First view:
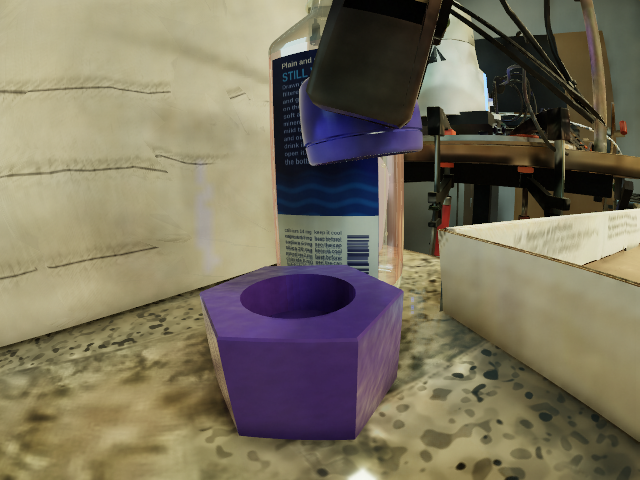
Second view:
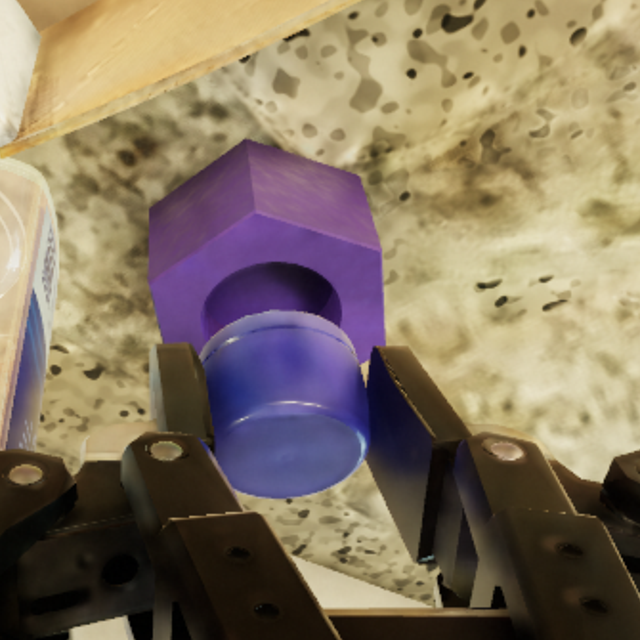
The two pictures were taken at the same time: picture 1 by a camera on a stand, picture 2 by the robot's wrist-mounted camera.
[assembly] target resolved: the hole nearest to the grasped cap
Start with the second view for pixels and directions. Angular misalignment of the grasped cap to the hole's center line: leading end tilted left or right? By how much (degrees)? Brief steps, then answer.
Leading end at (275, 363)
20 mm back along its center line: (286, 449)
If it were straight, that would be at (285, 440)
The difference has a component of 0.1 px left
At about 5.79 px/mm, that's 0.1 / 5.79 = 0.0 mm
Its rear end leans asin(0.0 / 20) = 0° that way
Answer: 0 deg
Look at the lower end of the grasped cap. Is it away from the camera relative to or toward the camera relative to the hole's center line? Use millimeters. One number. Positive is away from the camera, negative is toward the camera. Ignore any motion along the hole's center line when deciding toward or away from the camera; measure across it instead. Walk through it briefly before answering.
The second view: leading end at (275, 363), hole at (271, 319)
The first view: leading end at (366, 157), hole at (297, 292)
Let g be the gap along the axis, d the offset away from the second view's camera, and s the offset to the right in the second view
s ≈ -0.4 mm
In the second view it looks 8.3 mm out along the axis: 0.64 g + 0.77 d = 8.3
In the first view it looks 32.9 mm out along the axis: 0.93 g + 0.05 d - 0.37 s = 32.9
Solving: g = 36.3 mm, d = -19.4 mm
Answer: -19.4
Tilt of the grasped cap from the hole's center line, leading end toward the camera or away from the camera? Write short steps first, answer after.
If it were straight, the grasped cap would be seen about 42° from end-on
It's seen about 49° from end-on
Its rear end leans 49 - 42 = 7° away from the camera, so its leading end points toward the camera
Answer: Toward
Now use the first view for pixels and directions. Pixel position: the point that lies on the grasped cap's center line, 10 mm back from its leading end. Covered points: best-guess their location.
(360, 120)
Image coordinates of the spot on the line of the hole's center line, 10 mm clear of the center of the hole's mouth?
(295, 258)
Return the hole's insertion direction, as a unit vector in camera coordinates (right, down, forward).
[0.03, 0.98, 0.22]
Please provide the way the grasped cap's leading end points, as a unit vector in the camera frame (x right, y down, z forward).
[0.16, 0.97, 0.21]
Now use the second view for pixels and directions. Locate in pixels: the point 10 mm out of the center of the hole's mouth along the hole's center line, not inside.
(275, 347)
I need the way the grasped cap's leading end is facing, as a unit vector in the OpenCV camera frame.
[-0.04, -0.74, 0.68]
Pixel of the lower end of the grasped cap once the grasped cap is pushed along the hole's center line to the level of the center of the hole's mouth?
(260, 250)
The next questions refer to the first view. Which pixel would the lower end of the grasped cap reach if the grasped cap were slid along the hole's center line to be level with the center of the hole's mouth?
(367, 290)
